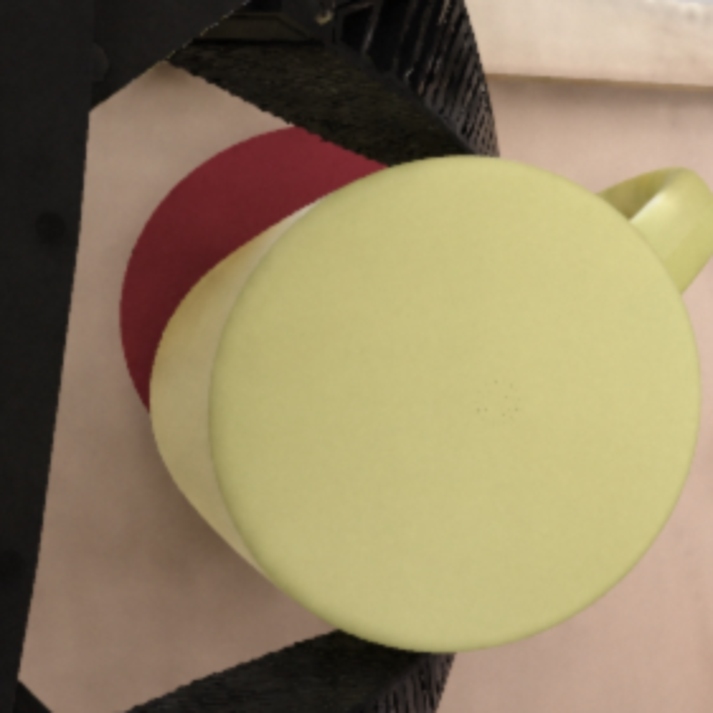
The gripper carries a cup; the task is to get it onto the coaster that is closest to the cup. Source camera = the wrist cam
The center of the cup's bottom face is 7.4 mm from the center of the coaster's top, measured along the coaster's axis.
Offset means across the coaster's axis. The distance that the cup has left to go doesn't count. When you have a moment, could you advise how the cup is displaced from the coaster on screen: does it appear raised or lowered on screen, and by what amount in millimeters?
Lowered, 16.6 mm
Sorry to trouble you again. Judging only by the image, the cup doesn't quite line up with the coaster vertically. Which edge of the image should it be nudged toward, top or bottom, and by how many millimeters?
Top, 16.6 mm
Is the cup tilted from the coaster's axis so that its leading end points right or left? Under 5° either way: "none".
none
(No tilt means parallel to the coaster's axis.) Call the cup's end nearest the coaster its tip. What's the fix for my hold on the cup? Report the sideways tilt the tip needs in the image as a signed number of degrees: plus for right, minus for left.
2°
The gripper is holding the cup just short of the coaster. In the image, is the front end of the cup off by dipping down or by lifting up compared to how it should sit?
down
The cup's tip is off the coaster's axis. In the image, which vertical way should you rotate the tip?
Up
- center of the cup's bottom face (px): (348, 389)
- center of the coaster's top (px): (350, 315)
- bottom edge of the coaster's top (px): (359, 502)
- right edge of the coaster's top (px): (535, 305)
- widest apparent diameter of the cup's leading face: 362 px
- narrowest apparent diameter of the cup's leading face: 330 px
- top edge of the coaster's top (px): (341, 122)
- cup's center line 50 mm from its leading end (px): (411, 396)
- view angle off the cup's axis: 13°
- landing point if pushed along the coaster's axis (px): (341, 384)
